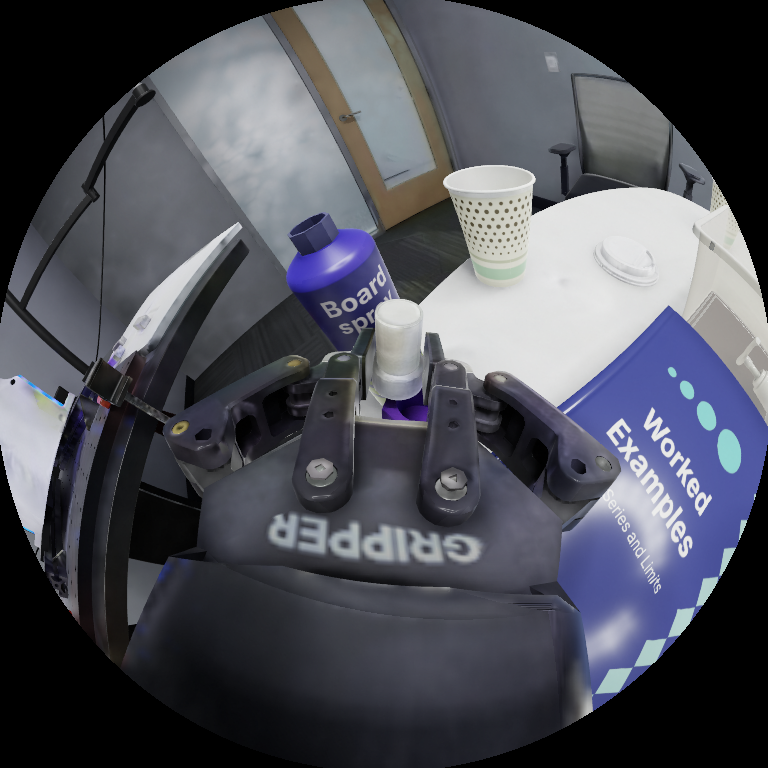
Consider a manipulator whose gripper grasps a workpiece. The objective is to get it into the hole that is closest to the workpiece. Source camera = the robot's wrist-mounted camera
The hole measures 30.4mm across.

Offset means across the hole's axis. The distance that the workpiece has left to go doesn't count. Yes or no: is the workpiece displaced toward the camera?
No

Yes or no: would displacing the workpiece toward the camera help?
Yes

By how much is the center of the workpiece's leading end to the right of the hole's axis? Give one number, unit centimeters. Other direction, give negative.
-1.51

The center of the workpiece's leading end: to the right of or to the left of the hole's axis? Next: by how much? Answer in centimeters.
left, 1.51 cm

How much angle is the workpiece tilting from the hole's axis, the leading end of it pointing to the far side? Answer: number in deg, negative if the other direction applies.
4

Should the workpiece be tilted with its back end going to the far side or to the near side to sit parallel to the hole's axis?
far side

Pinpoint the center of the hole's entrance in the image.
(422, 401)

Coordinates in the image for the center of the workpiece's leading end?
(397, 379)

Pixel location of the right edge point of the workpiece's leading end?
(423, 381)

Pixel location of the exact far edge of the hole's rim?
(423, 382)

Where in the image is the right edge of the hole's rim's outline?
(448, 403)

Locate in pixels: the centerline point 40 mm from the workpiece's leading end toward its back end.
(399, 323)

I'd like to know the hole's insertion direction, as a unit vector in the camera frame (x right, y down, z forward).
[0.02, 0.68, 0.74]

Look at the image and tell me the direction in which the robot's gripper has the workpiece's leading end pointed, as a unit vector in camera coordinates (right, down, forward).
[0.02, 0.62, 0.79]

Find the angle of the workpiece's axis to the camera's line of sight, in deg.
39°

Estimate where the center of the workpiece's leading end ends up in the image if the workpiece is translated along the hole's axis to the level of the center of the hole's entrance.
(397, 391)

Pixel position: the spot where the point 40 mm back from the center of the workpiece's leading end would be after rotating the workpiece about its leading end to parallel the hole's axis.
(399, 319)
